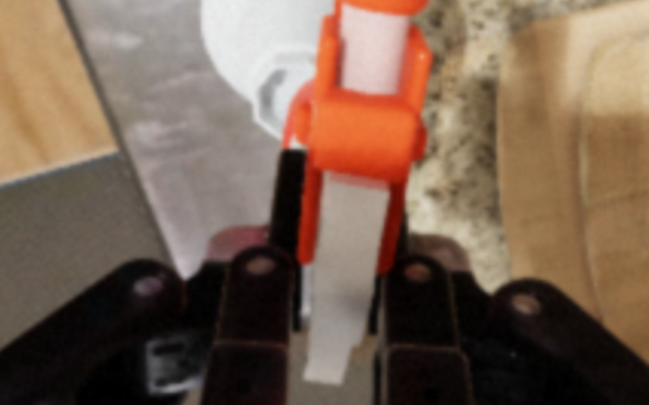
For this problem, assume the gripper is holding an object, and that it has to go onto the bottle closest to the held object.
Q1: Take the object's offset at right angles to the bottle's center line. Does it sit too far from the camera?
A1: No.
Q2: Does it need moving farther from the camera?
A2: Yes.
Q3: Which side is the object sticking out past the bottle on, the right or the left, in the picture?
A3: right
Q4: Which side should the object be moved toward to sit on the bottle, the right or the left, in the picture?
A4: left
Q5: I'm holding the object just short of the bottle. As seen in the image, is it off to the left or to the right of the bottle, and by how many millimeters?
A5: To the right, 15 mm
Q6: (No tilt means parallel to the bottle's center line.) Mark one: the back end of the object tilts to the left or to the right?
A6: left
